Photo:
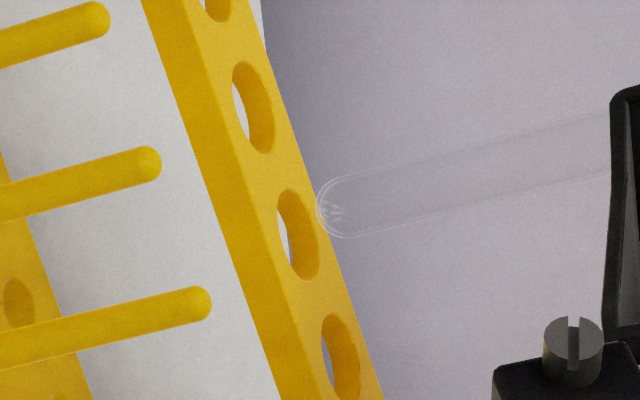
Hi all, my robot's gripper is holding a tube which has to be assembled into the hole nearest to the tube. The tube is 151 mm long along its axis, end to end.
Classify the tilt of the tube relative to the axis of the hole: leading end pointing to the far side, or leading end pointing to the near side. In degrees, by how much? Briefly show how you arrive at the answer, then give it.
If it were straight, the tube would be seen about 69° from end-on
It's seen about 69° from end-on
Its rear end leans 69 - 69 = 0°
Final answer: 0°
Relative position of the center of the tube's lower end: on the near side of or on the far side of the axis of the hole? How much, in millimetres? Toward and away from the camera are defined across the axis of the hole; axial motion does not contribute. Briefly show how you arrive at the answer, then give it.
Leading end at [318, 214], hole at [298, 234]
Gap along the axis ≈ 2.9 mm
Pushed straight in, it lands at [307, 217]
Its miss has a component of 12.5 px to the far side
Scale that way ≈ 1.53 px/mm
Offset = 12.5 / 1.53 = 8.2 mm
Final answer: Far side, 8.2 mm
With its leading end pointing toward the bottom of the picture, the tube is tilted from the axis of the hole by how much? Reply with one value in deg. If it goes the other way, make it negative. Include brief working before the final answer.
Leading end at [318, 214]
50 mm back along its center line: [515, 164]
If it were straight, that would be at [515, 163]
The difference has a component of 1.3 px toward the bottom of the picture
At about 4.37 px/mm, that's 1.3 / 4.37 = 0.3 mm
Its rear end leans asin(0.3 / 50) = 0° that way
Final answer: 0
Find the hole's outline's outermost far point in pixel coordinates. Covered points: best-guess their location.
[315, 230]
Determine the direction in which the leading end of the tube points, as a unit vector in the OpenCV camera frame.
[-0.90, 0.23, 0.36]
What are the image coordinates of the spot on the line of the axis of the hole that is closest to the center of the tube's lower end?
[309, 231]
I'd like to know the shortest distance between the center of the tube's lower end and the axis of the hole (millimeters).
8.9 mm
